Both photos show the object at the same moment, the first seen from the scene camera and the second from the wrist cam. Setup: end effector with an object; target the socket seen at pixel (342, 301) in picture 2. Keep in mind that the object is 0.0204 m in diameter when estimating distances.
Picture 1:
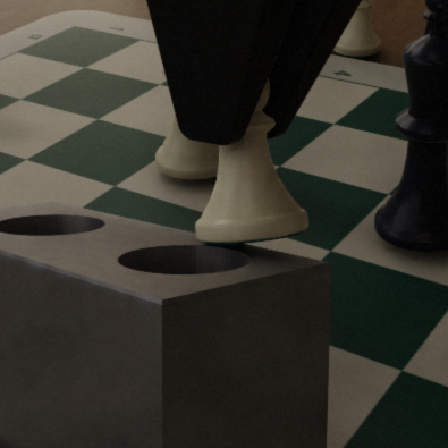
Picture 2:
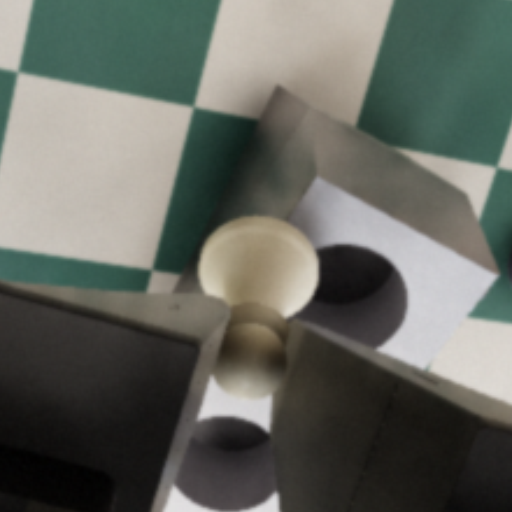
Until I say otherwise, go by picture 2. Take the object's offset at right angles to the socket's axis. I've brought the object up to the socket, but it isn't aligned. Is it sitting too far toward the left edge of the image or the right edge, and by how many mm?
The left edge, 14.4 mm
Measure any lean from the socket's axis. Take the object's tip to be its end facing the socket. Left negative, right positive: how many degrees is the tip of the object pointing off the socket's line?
3°
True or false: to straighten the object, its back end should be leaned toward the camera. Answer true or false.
true
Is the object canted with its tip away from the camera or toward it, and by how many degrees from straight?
Tip toward the camera, 7°
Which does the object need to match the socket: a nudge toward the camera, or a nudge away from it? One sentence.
It needs a nudge away from the camera.
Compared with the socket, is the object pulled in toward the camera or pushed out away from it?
Pulled in
